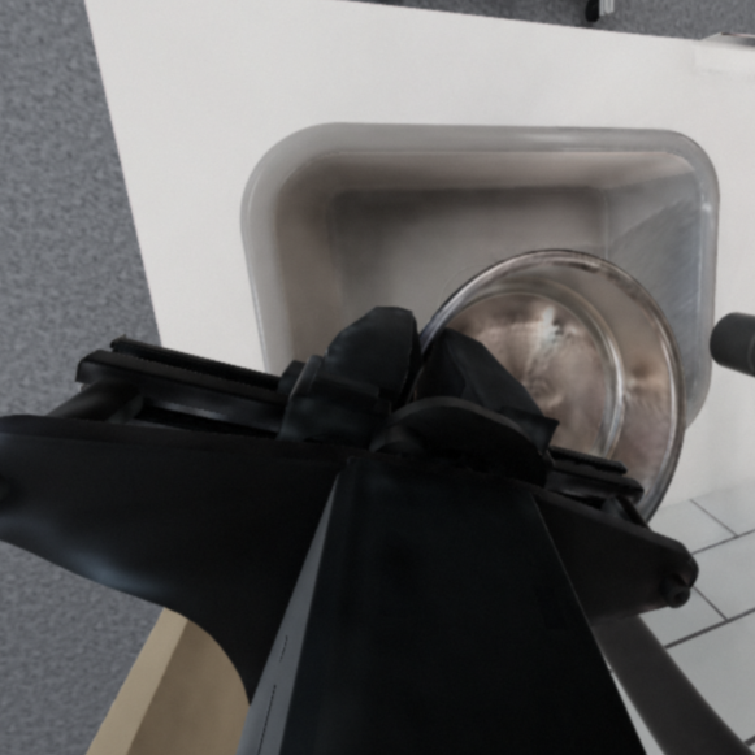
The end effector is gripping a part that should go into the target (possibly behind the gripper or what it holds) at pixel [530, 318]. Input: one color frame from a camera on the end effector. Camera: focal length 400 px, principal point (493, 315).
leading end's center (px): (517, 398)
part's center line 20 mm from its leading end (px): (546, 411)
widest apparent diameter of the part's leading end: 241 px
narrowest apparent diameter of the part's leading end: 209 px
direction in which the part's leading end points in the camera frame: [-0.40, -0.01, 0.92]
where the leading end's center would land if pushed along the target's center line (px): (474, 356)
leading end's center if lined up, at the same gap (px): (592, 345)

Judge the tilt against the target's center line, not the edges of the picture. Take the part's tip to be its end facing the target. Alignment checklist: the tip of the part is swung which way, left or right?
left

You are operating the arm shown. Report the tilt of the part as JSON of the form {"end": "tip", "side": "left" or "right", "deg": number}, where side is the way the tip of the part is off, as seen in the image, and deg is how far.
{"end": "tip", "side": "left", "deg": 5}

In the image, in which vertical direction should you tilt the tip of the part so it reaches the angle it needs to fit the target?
Up

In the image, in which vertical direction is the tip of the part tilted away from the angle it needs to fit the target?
Down

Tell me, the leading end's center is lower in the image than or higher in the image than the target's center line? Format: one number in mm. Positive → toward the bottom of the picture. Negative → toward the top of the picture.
17.2

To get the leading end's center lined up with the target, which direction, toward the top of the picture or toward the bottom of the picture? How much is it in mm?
17.2 mm up
